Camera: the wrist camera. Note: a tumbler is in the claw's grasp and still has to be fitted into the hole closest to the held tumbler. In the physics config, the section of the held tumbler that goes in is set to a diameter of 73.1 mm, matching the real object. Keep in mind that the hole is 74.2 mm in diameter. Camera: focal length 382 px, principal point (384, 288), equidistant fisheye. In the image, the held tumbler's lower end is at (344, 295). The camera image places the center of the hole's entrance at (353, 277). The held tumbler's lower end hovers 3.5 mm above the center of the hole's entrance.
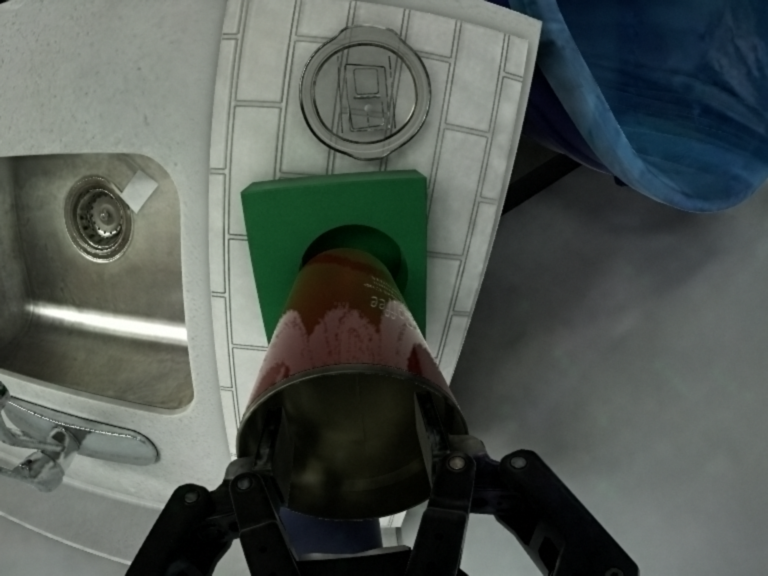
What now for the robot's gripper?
Shift the tumbler 7 mm right and 11 mm toward the camera. Then push it straight in.
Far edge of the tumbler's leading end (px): (348, 338)
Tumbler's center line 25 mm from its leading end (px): (345, 313)
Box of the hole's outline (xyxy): [298, 224, 407, 324]
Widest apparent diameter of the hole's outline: 109 px
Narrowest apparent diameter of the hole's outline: 100 px
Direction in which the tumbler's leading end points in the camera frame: [-0.11, -0.41, 0.90]
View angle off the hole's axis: 24°
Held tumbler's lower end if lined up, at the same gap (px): (353, 279)
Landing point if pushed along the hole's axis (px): (344, 293)
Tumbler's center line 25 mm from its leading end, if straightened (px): (345, 313)
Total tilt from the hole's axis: 1°
